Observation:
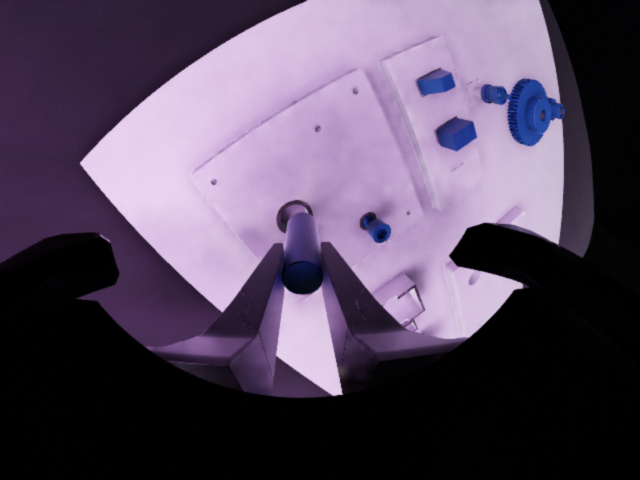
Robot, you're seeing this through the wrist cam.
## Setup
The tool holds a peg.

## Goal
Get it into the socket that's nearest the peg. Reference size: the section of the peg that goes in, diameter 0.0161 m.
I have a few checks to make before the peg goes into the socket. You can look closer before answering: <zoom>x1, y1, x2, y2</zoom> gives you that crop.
<zoom>240, 170, 360, 290</zoom>
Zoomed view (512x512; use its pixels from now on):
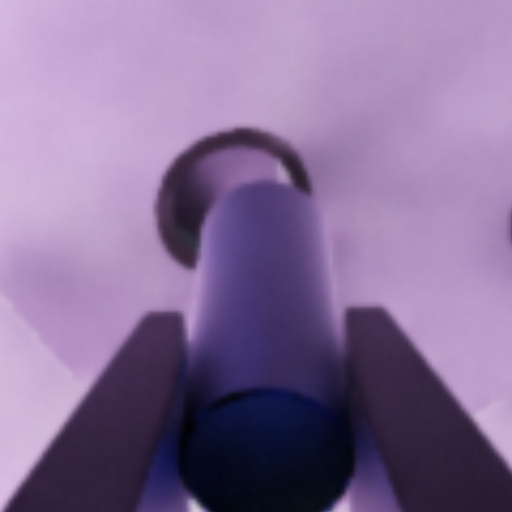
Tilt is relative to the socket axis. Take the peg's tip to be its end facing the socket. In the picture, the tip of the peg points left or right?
right
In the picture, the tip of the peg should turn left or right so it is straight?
left
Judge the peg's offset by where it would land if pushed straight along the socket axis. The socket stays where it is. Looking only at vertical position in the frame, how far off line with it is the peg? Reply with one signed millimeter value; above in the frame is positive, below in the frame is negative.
+1.5 mm
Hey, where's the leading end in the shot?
(265, 238)
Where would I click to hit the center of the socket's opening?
(234, 205)
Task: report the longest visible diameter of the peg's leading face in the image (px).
128
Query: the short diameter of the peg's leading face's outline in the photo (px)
116
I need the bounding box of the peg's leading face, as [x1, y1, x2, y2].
[201, 178, 329, 295]
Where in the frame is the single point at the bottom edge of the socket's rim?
(236, 262)
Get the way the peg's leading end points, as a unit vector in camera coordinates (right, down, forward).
[-0.06, -0.46, 0.89]
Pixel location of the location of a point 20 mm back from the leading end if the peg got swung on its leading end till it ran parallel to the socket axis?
(313, 312)
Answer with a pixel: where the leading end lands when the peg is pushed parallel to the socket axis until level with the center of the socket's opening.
(237, 195)
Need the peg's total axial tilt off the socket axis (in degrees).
15
